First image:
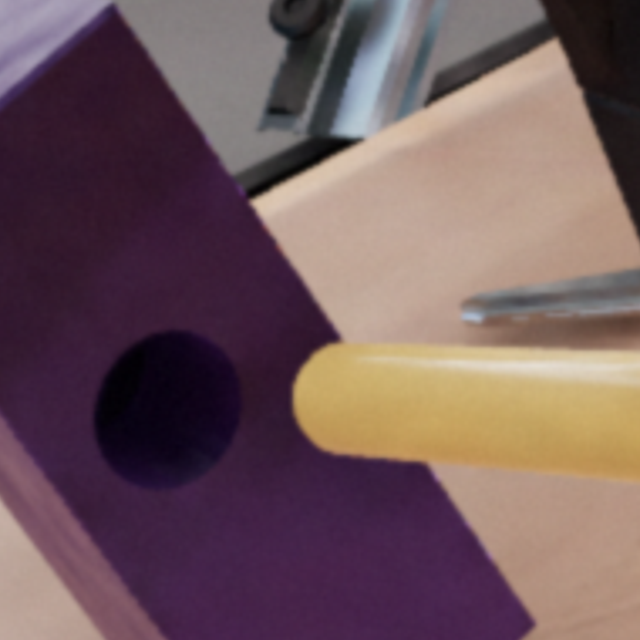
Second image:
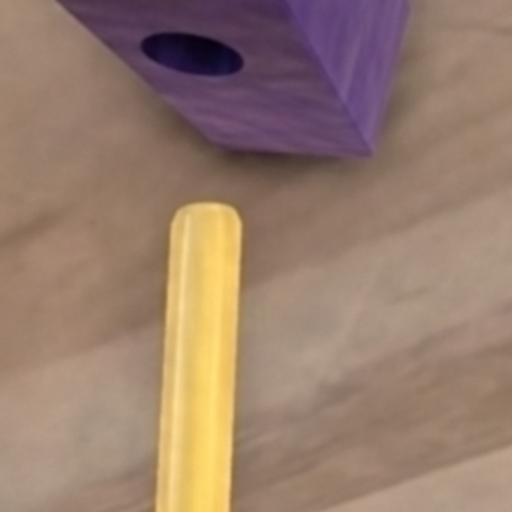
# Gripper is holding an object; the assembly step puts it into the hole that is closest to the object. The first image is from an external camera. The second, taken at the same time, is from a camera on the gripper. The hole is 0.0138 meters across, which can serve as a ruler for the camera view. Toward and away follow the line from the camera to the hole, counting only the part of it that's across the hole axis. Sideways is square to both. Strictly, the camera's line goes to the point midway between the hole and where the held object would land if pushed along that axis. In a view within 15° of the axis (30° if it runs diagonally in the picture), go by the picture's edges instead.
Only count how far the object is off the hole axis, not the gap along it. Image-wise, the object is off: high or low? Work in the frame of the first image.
High
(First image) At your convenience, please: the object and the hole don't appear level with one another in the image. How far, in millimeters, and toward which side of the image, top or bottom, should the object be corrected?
Toward the bottom, 7.0 mm
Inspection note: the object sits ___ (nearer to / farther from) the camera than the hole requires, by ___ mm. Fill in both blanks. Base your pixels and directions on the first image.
Farther from, 1.8 mm
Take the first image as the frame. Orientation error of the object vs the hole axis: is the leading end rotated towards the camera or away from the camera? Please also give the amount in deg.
towards, 1 degree
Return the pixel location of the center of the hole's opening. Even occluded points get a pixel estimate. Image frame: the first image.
(168, 410)
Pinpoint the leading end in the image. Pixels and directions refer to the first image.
(331, 397)
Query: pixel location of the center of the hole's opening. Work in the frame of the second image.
(191, 55)
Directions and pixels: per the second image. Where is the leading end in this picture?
(206, 213)
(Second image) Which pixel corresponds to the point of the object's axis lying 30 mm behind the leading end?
(195, 443)
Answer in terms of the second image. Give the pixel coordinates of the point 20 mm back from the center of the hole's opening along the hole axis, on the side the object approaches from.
(161, 217)
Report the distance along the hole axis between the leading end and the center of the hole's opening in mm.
19.1 mm
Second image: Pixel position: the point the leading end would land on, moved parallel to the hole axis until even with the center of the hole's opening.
(239, 51)
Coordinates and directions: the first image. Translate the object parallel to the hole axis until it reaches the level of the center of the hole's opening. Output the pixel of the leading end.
(222, 344)
